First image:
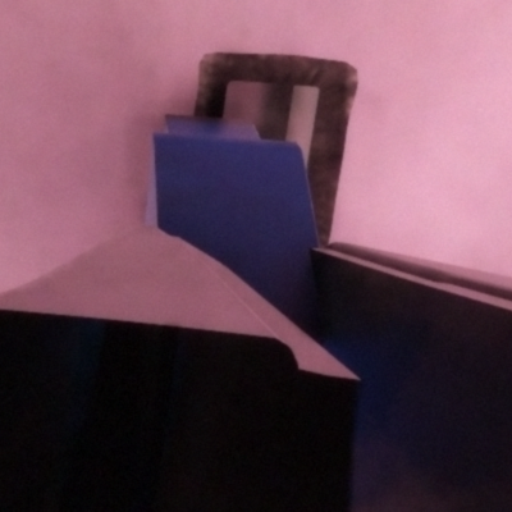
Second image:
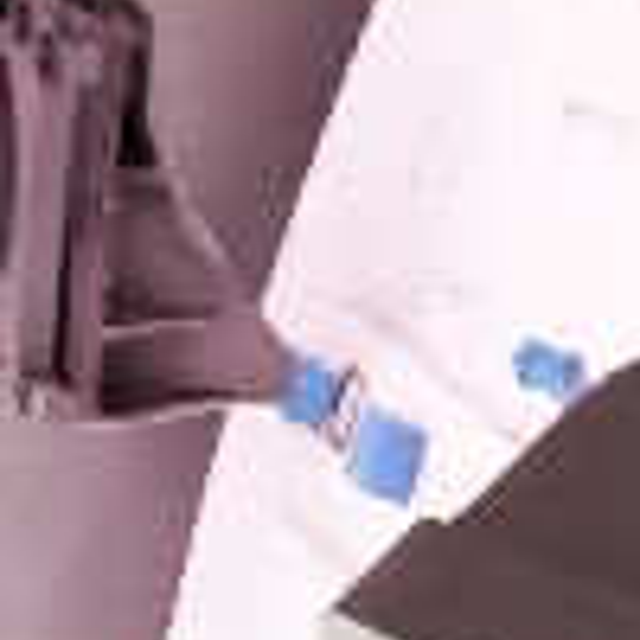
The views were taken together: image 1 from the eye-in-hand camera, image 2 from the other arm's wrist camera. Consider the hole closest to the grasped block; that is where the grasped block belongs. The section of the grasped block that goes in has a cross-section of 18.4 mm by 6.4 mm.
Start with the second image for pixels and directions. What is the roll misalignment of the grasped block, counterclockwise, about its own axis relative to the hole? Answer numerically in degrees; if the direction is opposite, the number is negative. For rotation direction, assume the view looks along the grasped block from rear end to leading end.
0
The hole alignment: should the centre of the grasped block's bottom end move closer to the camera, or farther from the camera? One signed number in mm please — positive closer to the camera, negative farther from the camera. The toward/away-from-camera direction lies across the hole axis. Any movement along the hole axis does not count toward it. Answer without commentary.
5.2
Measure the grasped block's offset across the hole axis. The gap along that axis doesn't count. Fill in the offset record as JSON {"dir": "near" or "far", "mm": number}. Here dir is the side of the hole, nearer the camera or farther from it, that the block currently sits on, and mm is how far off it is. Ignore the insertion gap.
{"dir": "far", "mm": 5.2}
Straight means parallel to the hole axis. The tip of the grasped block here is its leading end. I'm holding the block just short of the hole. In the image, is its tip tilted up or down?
Down
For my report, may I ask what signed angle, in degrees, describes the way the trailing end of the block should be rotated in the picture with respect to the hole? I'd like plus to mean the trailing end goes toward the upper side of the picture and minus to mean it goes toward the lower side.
-7°
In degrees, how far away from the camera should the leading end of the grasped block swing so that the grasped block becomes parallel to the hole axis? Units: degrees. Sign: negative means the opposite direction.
-1
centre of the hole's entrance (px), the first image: (258,197)
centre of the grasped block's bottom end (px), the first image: (196,234)
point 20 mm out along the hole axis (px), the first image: (301,345)
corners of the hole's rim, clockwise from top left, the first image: (226,78), (323,86), (287,306), (197,300)
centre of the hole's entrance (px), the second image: (346,408)
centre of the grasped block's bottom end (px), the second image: (327,403)
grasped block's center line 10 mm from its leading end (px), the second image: (302,388)
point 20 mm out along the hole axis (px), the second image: (292,386)
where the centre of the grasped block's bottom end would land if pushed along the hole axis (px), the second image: (336,407)
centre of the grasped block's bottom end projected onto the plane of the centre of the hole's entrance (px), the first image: (193,213)
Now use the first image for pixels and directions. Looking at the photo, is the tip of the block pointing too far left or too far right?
It's pointing too far left.
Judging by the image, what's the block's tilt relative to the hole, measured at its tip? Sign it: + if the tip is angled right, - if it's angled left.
-2°
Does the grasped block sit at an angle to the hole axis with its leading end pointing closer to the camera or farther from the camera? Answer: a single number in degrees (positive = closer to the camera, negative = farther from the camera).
-7
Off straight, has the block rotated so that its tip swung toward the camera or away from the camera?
Away from the camera
